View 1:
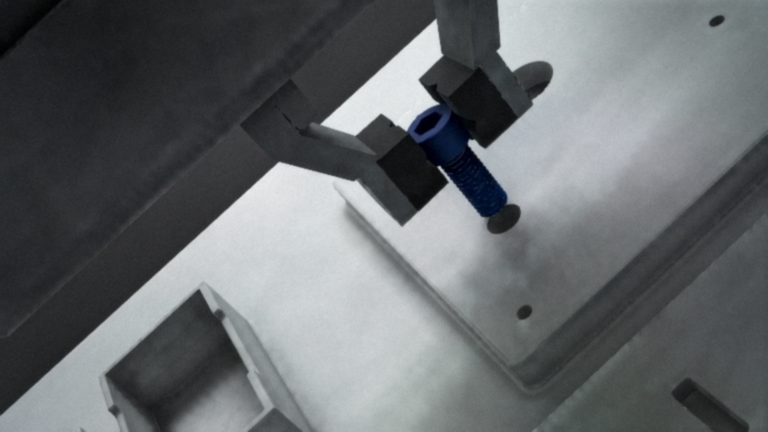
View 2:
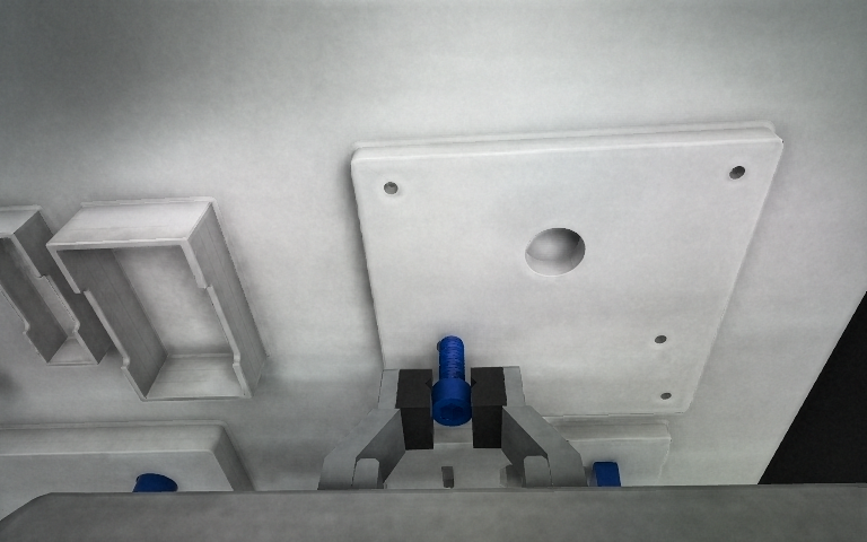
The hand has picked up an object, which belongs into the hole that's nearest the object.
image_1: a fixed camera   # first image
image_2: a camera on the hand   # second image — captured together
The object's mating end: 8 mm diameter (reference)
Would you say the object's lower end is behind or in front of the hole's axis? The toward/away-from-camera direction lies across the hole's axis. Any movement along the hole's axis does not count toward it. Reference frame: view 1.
Behind
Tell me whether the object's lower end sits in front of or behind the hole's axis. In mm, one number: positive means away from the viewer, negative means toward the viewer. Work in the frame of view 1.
3
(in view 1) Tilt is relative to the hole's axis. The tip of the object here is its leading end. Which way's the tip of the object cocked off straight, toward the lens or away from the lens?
Toward
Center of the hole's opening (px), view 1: (503, 218)
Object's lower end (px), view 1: (494, 205)
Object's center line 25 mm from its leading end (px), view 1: (435, 133)
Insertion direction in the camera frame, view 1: [0.56, 0.63, 0.54]
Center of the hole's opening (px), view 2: (450, 347)
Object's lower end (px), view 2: (451, 345)
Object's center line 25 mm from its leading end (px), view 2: (452, 404)
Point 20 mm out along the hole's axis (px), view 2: (450, 394)
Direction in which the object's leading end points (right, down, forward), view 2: [0.02, -0.58, 0.81]
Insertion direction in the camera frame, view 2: [0.02, -0.62, 0.79]
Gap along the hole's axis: 2 mm
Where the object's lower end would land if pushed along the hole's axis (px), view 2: (451, 340)
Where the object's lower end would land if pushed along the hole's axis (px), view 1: (498, 211)
